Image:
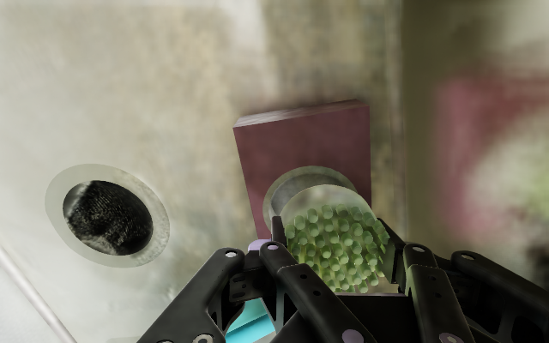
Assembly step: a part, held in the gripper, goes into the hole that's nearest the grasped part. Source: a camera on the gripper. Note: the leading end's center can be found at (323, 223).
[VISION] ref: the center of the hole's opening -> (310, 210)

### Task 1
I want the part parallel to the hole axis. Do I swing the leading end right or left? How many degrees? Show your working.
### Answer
Leading end at (323, 223)
30 mm back along its center line: (332, 254)
If it were straight, that would be at (331, 254)
The difference has a component of 1.0 px right
At about 1.82 px/mm, that's 1.0 / 1.82 = 0.5 mm
Its tail end leans asin(0.5 / 30) = 1° that way, so its leading end points left
So: 1 degree right
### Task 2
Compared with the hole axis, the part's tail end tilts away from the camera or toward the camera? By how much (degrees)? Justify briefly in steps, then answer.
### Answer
Leading end at (323, 223)
30 mm back along its center line: (332, 254)
If it were straight, that would be at (331, 254)
The difference has a component of 0.4 px away from the camera
At about 1.43 px/mm, that's 0.4 / 1.43 = 0.3 mm
Its tail end leans asin(0.3 / 30) = 1° that way, so its leading end points toward the camera
So: 1 degree away
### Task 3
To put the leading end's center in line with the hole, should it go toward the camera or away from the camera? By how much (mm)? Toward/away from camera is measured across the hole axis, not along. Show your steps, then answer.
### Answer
Leading end at (323, 223), hole at (310, 210)
Gap along the axis ≈ 23.0 mm
Pushed straight in, it lands at (318, 205)
Its miss has a component of 3.6 px toward the camera
Scale that way ≈ 1.16 px/mm
Offset = 3.6 / 1.16 = 3.1 mm
So: 3.1 mm away
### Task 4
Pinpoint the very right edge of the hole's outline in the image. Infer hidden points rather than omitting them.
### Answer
(353, 202)
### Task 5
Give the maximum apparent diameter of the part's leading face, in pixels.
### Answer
89
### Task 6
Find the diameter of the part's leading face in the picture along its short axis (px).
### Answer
73
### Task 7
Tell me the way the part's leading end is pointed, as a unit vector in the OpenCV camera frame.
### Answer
[0.00, -0.40, 0.92]
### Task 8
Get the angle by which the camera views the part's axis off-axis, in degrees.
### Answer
36
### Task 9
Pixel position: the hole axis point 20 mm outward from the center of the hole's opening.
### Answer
(313, 226)
